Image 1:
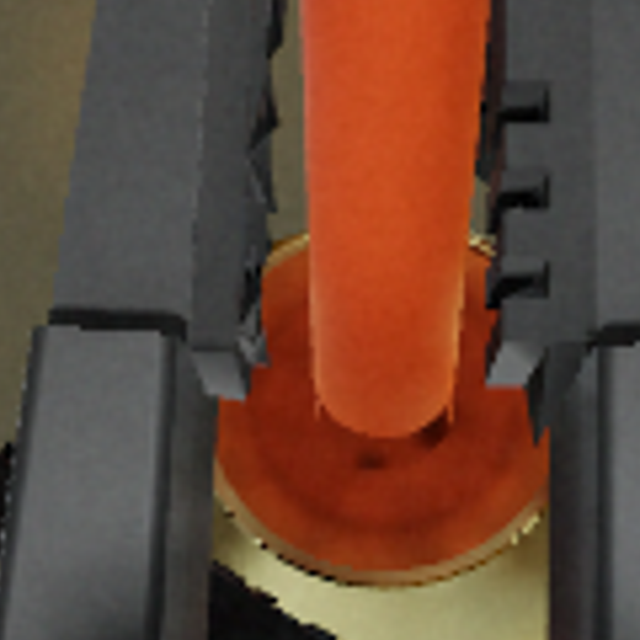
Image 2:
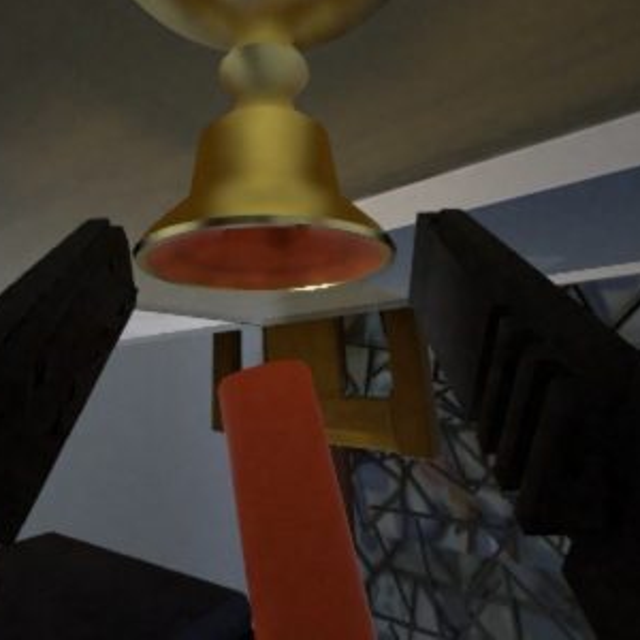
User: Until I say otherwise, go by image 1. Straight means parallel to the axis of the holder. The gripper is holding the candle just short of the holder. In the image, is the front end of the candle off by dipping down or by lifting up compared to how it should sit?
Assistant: down
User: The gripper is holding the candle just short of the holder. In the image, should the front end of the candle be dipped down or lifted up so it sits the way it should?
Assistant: up
